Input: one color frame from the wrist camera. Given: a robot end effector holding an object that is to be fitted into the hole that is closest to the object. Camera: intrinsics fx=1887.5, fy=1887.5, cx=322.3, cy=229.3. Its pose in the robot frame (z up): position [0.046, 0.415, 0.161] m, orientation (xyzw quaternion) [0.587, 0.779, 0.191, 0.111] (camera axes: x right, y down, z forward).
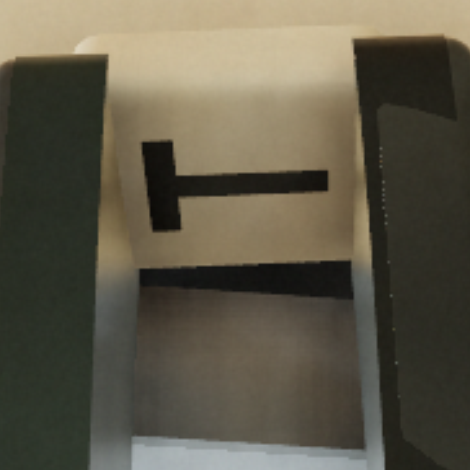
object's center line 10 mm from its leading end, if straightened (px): [255, 149]

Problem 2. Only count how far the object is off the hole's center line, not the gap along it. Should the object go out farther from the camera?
Yes

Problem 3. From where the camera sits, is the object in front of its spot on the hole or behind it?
in front

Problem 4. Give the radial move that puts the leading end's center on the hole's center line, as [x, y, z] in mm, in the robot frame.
[-1.9, -1.5, -4.1]
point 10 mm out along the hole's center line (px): [231, 160]
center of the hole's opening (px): [220, 250]
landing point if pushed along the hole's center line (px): [234, 304]

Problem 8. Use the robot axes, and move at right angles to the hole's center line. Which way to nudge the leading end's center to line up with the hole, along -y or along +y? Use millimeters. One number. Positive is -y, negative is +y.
1.5

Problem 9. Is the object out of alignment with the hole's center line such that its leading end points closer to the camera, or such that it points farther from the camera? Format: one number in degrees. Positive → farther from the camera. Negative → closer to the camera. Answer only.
1
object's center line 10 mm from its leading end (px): [236, 149]
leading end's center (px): [242, 245]

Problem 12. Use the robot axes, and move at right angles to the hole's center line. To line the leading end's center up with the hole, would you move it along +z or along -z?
-z
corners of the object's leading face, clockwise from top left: [102, 225], [381, 214], [385, 264], [101, 276]
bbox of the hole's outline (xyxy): [62, 199, 373, 301]

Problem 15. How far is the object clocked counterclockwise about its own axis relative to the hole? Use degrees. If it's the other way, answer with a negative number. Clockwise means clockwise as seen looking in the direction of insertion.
3
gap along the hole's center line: 6.9 mm

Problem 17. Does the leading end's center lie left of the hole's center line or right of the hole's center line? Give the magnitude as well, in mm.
1.4 mm right

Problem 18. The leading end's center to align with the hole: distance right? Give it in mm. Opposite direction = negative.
-1.4
